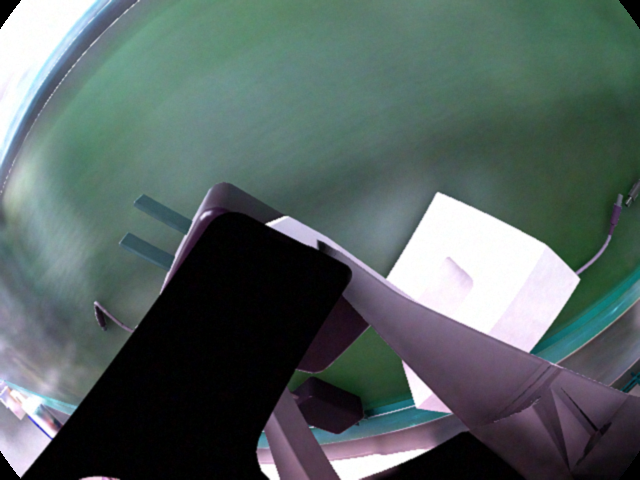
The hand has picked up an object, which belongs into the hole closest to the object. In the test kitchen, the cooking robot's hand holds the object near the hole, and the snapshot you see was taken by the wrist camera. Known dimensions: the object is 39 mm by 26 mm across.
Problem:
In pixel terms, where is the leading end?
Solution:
(343, 318)
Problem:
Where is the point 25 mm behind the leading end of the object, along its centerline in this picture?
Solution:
(285, 295)
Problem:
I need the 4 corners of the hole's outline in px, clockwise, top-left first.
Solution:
(447, 254), (476, 282), (415, 360), (401, 322)
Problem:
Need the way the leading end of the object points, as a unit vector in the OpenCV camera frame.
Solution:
[0.76, 0.44, 0.47]
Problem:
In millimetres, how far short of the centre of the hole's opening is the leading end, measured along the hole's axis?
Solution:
36.3 mm
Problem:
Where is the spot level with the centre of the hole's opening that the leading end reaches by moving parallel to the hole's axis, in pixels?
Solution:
(420, 346)
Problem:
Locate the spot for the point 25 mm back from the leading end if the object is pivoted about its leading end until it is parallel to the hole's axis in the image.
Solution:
(279, 292)
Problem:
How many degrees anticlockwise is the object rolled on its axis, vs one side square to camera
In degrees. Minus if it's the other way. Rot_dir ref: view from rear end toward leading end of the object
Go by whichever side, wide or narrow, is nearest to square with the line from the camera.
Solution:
-31
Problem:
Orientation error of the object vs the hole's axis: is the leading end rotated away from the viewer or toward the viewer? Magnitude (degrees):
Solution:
21 degrees away
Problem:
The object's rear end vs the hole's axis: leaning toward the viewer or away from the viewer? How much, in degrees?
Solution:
21 degrees toward
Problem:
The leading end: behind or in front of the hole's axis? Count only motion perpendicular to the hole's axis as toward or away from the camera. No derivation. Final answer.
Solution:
in front
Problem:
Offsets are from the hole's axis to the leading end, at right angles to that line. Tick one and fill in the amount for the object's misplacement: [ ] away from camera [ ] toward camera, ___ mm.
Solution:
Toward camera, 2.2 mm
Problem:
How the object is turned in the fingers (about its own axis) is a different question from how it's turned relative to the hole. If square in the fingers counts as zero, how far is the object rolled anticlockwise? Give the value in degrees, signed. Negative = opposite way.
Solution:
+1
